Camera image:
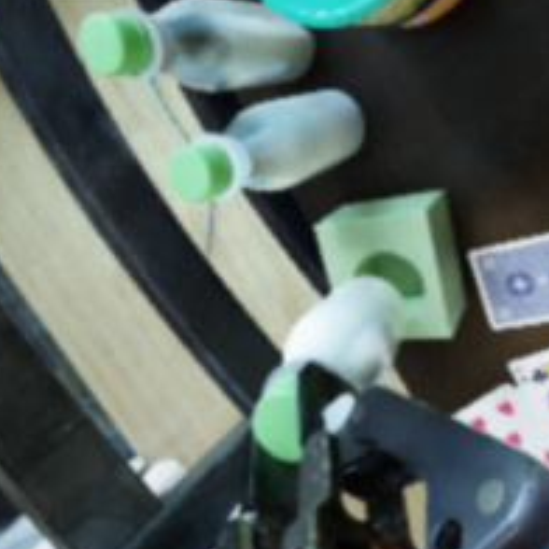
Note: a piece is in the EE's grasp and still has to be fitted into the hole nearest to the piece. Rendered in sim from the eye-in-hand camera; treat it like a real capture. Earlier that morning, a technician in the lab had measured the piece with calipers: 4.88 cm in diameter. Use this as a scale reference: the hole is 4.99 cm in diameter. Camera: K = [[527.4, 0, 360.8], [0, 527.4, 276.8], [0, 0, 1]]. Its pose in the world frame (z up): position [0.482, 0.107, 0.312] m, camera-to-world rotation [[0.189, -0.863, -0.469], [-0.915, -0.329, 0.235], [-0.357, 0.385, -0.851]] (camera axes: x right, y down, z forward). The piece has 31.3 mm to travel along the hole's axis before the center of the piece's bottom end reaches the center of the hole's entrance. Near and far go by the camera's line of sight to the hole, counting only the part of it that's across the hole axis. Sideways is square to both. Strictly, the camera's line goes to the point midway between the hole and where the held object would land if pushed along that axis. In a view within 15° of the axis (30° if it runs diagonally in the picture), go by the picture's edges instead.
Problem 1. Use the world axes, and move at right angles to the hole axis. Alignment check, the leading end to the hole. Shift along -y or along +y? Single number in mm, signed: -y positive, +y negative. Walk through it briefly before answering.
Move right ≈ -0.3 mm, along [-0.36, -0.93, 0.00]
Move farther from the camera ≈ -6.4 mm, along [-0.93, 0.36, 0.00]
y: -0.3 × -0.93 + -6.4 × 0.36 = -2.0 mm
=> 2.0
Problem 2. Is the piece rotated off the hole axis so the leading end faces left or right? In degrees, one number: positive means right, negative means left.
-1
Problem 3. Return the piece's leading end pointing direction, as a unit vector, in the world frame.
[-0.30, 0.13, -0.95]
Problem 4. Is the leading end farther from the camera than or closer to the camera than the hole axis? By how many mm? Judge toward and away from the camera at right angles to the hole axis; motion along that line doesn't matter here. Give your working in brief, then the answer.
Leading end at (367, 314), hole at (388, 287)
Gap along the axis ≈ 31.3 mm
Pushed straight in, it lands at (383, 294)
Its miss has a component of 8.2 px farther from the camera
Scale that way ≈ 1.28 px/mm
Offset = 8.2 / 1.28 = 6.4 mm
=> 6.4 mm farther
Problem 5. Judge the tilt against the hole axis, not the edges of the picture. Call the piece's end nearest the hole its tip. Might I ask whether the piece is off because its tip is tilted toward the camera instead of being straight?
No
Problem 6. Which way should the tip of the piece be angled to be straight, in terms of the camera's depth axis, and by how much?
Toward the camera, 19°
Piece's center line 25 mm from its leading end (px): (360, 324)
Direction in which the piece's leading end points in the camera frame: [0.17, -0.15, 0.97]
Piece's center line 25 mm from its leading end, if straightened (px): (352, 334)
